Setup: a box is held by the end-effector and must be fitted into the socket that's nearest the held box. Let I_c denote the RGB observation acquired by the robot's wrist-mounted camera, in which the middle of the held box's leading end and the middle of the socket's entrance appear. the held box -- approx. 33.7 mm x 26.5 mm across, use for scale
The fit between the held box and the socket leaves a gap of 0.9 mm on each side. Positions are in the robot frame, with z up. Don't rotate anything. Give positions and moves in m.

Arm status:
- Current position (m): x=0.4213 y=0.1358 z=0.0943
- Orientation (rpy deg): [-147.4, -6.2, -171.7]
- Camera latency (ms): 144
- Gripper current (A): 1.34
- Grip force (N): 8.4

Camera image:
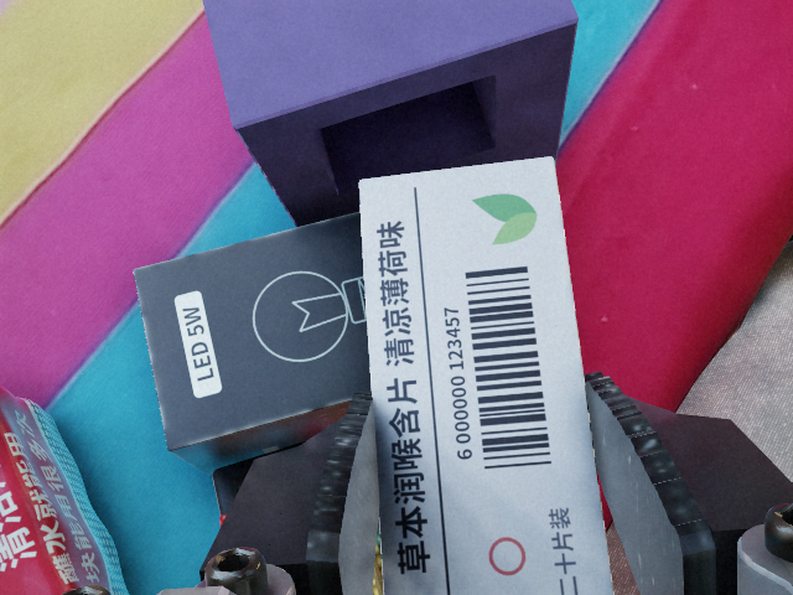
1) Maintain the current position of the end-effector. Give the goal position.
x=0.4213 y=0.1358 z=0.0943
